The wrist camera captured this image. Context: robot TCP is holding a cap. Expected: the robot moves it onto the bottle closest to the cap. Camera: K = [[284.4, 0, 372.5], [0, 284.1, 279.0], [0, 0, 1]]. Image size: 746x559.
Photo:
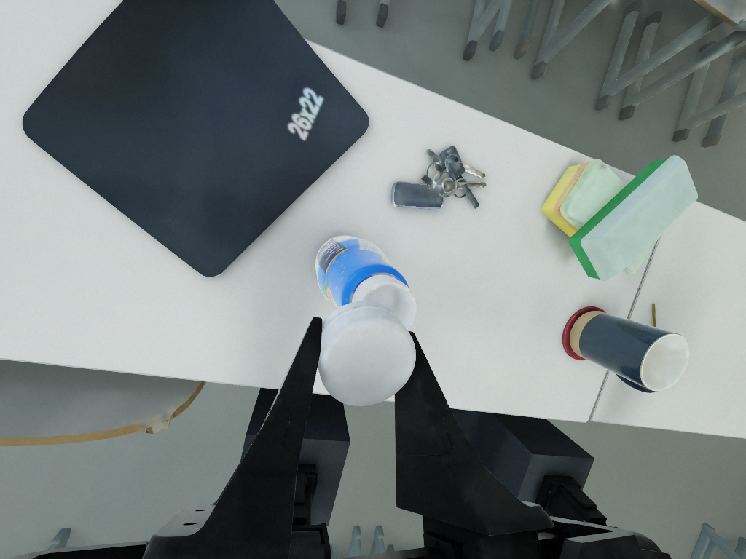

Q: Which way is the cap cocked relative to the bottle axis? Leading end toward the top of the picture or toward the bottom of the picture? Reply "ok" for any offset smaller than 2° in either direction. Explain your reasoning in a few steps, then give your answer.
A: Leading end at (359, 341)
20 mm back along its center line: (371, 365)
If it were straight, that would be at (368, 361)
The difference has a component of 5.3 px toward the bottom of the picture
At about 2.36 px/mm, that's 5.3 / 2.36 = 2.2 mm
Its tail end leans asin(2.2 / 20) = 6° that way, so its leading end points toward the top of the picture
Answer: Up
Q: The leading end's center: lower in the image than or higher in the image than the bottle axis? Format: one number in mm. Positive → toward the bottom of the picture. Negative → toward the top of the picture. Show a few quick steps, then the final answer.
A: Leading end at (359, 341), bottle at (388, 311)
Gap along the axis ≈ 19.9 mm
Pushed straight on, it lands at (353, 326)
Its miss has a component of 12.7 px toward the bottom of the picture
Scale that way ≈ 1.8 px/mm
Offset = 12.7 / 1.8 = 7.1 mm
Answer: 7.1
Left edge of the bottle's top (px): (357, 313)
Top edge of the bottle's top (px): (388, 281)
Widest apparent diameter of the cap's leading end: 90 px
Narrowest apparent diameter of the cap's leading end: 76 px
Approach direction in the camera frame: [-0.21, -0.18, 0.96]
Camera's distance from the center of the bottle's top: 15.4 cm
